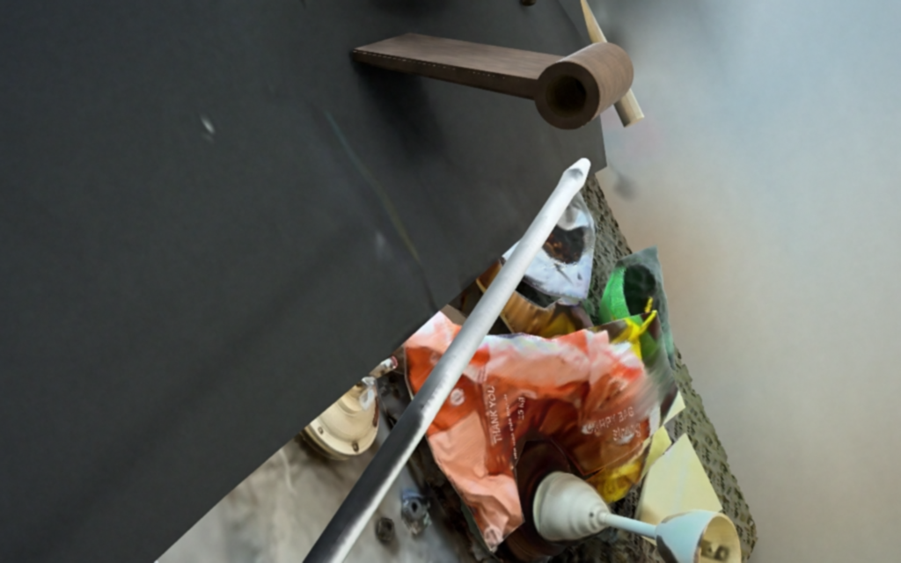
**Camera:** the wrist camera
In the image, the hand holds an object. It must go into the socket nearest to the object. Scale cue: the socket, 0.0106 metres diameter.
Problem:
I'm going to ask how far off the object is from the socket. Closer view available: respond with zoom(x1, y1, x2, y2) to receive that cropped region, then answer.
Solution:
zoom(490, 40, 700, 250)
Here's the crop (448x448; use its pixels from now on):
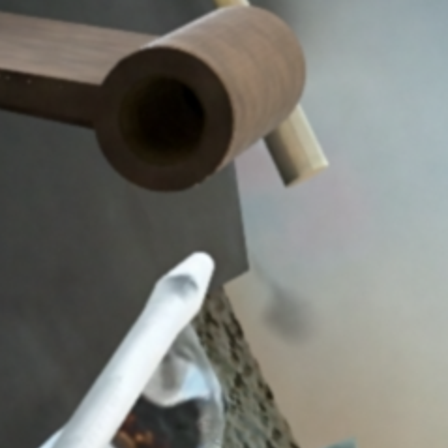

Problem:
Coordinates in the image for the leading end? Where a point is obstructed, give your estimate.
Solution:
(200, 265)

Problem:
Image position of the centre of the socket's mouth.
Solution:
(162, 120)

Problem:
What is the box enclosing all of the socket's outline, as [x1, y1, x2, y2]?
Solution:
[121, 77, 204, 162]

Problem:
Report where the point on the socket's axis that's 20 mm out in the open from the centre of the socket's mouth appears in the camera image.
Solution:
(116, 148)

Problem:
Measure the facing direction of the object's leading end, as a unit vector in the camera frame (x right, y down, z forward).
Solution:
[0.32, -0.42, 0.85]

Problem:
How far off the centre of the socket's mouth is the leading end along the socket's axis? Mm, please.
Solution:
23 mm

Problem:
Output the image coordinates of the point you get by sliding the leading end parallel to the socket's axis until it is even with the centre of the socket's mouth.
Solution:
(248, 223)

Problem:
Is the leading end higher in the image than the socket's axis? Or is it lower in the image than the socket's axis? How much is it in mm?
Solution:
lower, 12 mm

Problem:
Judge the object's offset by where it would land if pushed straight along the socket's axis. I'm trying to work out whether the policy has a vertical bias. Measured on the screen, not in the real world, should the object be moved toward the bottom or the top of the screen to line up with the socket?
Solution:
Top

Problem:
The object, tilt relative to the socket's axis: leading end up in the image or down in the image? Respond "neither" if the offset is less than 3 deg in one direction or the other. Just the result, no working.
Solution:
up

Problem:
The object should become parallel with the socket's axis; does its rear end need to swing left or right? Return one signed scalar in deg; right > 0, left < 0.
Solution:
-3
